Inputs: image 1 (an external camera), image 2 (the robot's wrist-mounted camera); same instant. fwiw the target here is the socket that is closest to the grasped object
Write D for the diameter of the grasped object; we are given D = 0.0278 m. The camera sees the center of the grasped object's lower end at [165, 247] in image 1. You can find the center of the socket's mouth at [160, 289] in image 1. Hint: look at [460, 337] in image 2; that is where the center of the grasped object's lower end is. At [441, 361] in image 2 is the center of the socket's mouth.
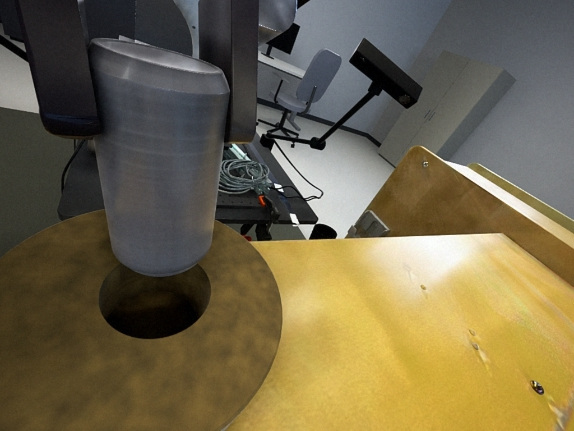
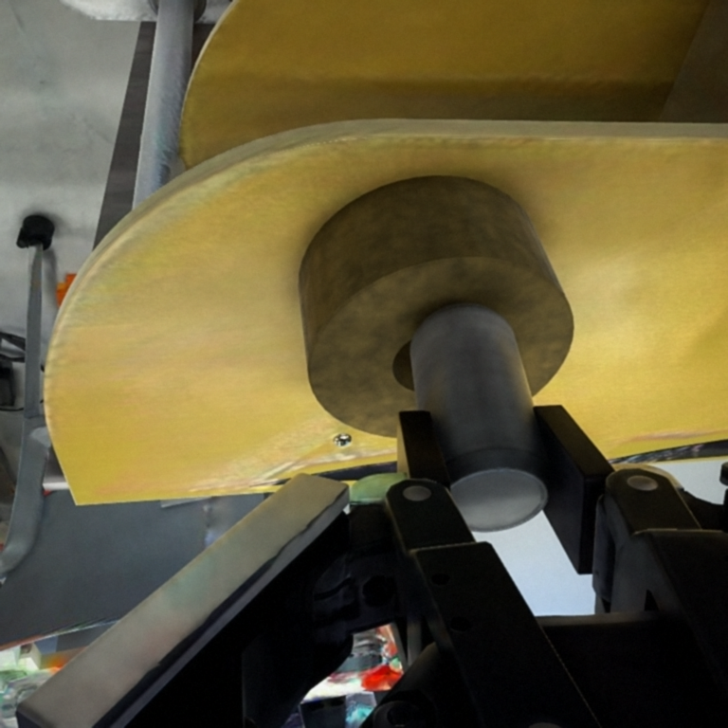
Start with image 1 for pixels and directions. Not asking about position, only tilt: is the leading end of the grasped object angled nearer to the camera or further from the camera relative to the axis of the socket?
Nearer

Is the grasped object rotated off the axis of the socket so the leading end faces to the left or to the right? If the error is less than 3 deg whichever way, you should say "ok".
Right

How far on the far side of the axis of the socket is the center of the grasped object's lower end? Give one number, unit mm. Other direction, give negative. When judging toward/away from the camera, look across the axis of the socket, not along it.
13.3
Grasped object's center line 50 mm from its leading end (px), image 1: [163, 76]
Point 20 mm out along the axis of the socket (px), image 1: [169, 241]
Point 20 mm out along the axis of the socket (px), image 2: [457, 417]
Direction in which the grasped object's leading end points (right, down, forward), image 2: [-0.04, -0.69, 0.72]
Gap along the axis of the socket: 2.9 mm
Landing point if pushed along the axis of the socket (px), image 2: [457, 329]
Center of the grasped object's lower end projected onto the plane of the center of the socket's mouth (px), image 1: [164, 253]
